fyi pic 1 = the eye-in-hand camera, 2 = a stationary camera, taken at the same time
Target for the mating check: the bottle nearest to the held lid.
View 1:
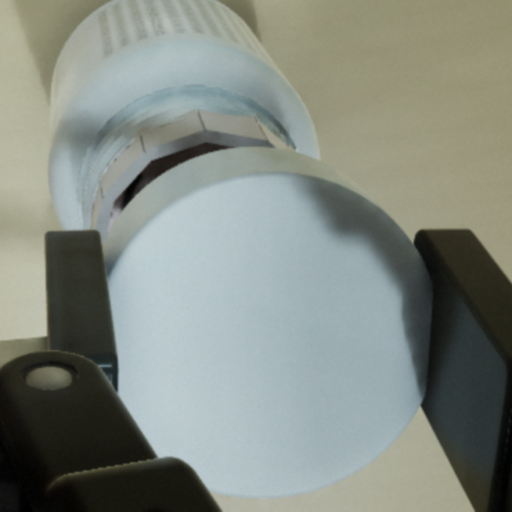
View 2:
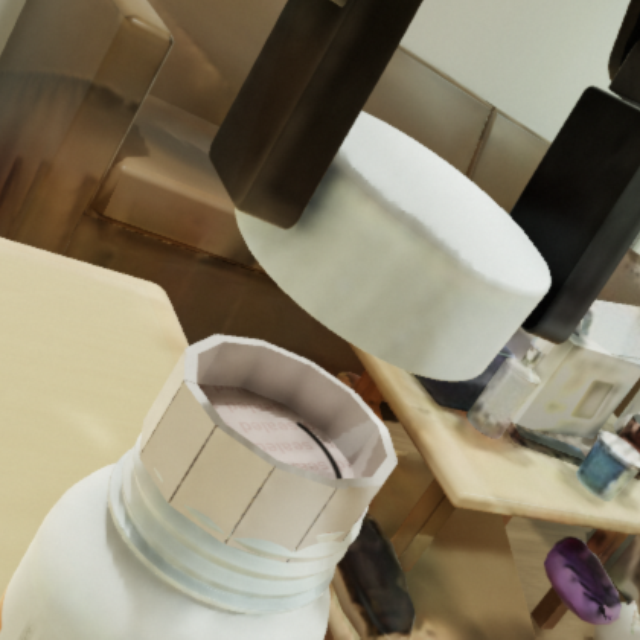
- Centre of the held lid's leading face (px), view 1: (248, 301)
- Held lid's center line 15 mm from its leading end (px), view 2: (425, 200)
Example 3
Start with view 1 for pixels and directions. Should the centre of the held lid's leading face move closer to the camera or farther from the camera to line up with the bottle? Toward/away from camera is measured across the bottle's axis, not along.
Farther
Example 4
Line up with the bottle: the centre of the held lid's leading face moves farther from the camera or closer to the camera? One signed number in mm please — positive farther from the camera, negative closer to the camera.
0.6
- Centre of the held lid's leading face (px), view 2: (368, 278)
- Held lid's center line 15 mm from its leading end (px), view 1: (265, 337)
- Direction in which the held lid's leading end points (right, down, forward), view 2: [-0.59, 0.74, 0.32]
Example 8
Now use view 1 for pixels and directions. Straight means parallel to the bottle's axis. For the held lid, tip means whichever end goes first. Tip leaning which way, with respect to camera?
Away from the camera.
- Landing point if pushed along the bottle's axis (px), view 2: (285, 408)
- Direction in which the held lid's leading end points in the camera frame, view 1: [0.01, -0.21, 0.98]
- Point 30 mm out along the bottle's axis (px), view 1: (237, 324)
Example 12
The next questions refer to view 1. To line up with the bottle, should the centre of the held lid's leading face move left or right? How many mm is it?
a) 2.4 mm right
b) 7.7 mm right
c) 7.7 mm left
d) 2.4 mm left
d
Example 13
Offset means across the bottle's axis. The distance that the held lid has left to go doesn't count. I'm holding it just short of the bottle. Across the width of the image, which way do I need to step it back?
To the left.
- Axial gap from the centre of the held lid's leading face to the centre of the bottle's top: 25.4 mm
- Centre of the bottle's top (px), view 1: (211, 244)
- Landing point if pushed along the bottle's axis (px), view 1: (225, 236)
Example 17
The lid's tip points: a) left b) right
a
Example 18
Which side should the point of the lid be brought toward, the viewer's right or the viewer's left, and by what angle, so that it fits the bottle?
The viewer's right, 2°
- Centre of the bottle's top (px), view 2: (295, 406)
